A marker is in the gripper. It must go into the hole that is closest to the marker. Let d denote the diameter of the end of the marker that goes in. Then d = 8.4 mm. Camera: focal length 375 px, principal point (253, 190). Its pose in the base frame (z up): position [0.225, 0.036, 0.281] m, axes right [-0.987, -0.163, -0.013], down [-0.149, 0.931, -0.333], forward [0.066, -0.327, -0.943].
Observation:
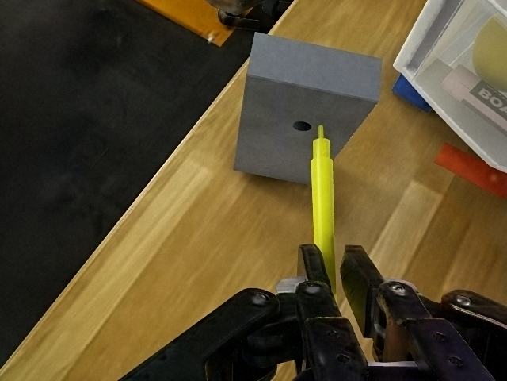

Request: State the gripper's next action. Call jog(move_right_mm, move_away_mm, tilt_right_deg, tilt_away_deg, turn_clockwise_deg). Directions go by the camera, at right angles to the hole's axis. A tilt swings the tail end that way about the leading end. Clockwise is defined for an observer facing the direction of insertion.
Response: jog(-10.0, 15.4, -8, 0, 0)
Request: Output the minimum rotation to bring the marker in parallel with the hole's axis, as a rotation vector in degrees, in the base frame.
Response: [0, 0, -8]
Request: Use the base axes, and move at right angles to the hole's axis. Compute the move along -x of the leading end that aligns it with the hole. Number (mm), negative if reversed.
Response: -9.0
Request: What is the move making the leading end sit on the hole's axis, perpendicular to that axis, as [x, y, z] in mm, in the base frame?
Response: [9.0, 0.0, -16.0]
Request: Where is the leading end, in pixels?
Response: (320, 125)
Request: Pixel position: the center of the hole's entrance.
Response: (301, 126)
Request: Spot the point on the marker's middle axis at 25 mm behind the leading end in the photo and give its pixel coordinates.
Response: (322, 169)
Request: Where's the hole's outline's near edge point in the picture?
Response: (302, 121)
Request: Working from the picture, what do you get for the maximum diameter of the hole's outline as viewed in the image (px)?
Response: 19
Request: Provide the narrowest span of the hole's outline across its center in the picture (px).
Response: 9
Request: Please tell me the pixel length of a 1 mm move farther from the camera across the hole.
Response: 0.9
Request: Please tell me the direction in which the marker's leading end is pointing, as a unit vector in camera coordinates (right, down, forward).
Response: [0.03, -0.94, 0.34]
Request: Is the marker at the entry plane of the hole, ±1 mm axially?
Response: no
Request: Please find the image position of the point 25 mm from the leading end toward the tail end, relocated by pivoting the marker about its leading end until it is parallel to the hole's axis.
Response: (315, 169)
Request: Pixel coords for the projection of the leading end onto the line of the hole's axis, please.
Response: (300, 137)
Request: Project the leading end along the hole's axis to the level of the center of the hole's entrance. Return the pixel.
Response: (322, 113)
